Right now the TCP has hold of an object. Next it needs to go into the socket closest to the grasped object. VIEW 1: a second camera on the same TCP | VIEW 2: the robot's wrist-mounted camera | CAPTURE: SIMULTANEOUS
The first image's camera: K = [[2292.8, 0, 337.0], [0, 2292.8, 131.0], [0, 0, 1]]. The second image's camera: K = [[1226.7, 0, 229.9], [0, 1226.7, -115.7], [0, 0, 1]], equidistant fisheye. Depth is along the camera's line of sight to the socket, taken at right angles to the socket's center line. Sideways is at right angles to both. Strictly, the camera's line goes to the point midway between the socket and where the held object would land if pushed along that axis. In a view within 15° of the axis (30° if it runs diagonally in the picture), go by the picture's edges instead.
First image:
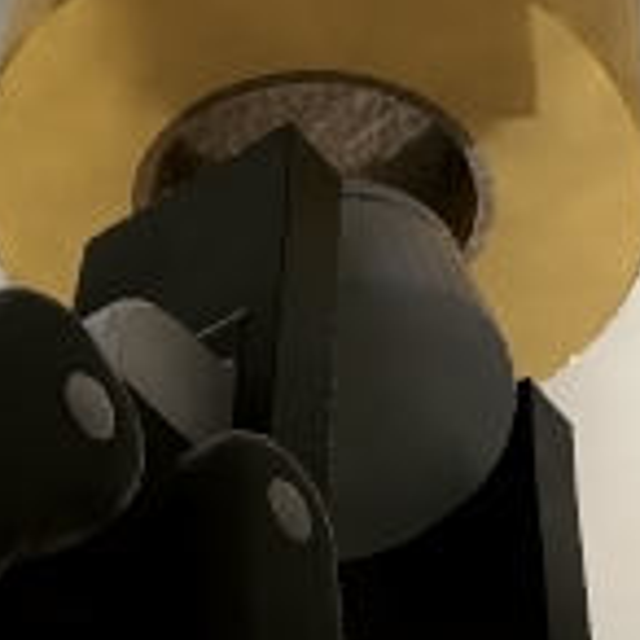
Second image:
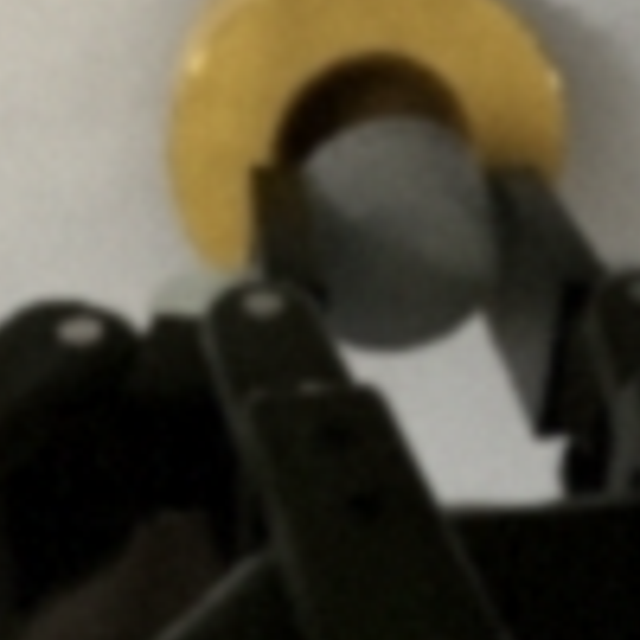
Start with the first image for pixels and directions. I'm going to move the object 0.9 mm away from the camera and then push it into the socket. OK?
No. Tilt the object's rear end 14° left and 13° away from the camera, pivoting on its leading end. Then make that move, and push it straight in.
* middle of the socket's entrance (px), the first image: [312, 208]
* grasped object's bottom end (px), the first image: [304, 323]
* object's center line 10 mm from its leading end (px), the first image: [328, 387]
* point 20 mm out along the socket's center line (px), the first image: [295, 364]
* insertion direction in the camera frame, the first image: [0.06, -0.63, 0.77]
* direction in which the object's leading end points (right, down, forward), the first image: [-0.20, -0.45, 0.87]
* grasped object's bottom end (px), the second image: [387, 200]
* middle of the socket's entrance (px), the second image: [371, 156]
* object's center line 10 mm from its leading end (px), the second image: [395, 247]
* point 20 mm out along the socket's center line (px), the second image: [389, 204]
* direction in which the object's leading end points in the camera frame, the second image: [-0.01, -0.44, 0.90]
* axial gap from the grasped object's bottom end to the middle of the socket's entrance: 16.0 mm
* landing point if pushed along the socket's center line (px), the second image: [373, 162]
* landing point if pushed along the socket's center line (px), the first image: [317, 200]
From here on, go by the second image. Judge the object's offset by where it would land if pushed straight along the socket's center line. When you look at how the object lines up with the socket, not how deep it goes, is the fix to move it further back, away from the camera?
No
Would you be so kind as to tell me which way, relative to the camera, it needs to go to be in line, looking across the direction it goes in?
Toward the camera
